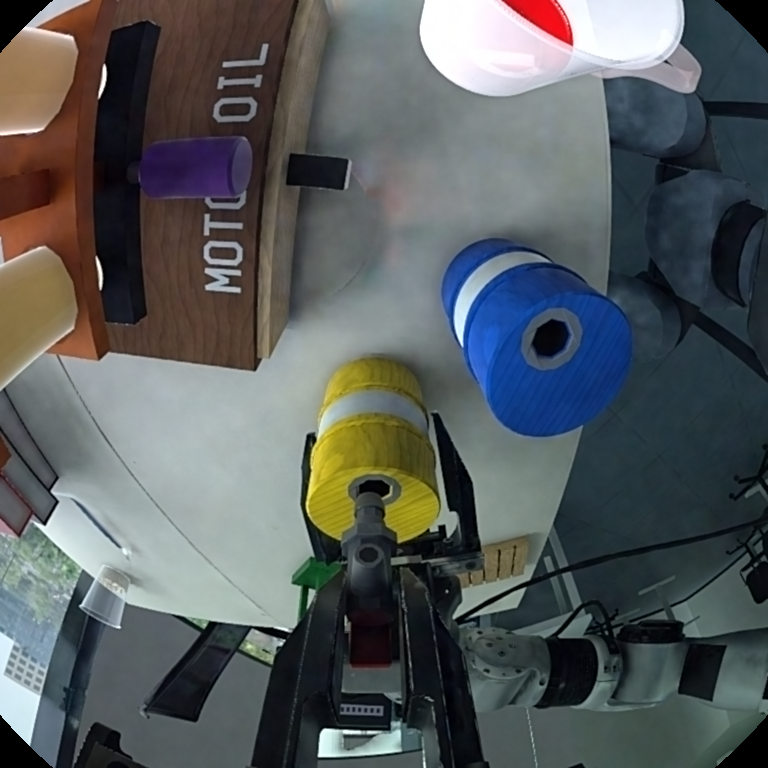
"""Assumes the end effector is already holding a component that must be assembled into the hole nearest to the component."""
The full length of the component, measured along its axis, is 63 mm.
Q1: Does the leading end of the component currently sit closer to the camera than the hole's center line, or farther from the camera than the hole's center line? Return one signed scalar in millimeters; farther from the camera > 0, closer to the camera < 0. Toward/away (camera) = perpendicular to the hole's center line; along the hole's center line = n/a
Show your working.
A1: Leading end at (369, 499), hole at (374, 491)
Gap along the axis ≈ 6.9 mm
Pushed straight in, it lands at (369, 486)
Its miss has a component of 4.8 px closer to the camera
Scale that way ≈ 1.53 px/mm
Offset = 4.8 / 1.53 = 3.1 mm
So: -3.1
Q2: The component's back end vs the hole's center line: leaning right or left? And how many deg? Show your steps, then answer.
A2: Leading end at (369, 499)
50 mm back along its center line: (369, 618)
If it were straight, that would be at (370, 622)
The difference has a component of 0.6 px left
At about 3.33 px/mm, that's 0.6 / 3.33 = 0.2 mm
Its back end leans asin(0.2 / 50) = 0° that way
So: 0 degrees
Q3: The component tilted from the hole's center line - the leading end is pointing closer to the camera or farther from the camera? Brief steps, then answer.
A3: If it were straight, the component would be seen about 53° from end-on
It's seen about 48° from end-on
Its back end leans 53 - 48 = 5° closer to the camera, so its leading end points farther from the camera
So: farther
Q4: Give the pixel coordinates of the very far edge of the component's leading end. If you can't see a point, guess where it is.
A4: (369, 508)
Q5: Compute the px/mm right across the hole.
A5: 2.4
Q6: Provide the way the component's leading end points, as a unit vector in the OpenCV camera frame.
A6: [-0.03, -0.48, 0.88]
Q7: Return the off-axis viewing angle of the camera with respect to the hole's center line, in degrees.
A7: 51
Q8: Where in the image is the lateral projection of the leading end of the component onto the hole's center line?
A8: (374, 504)
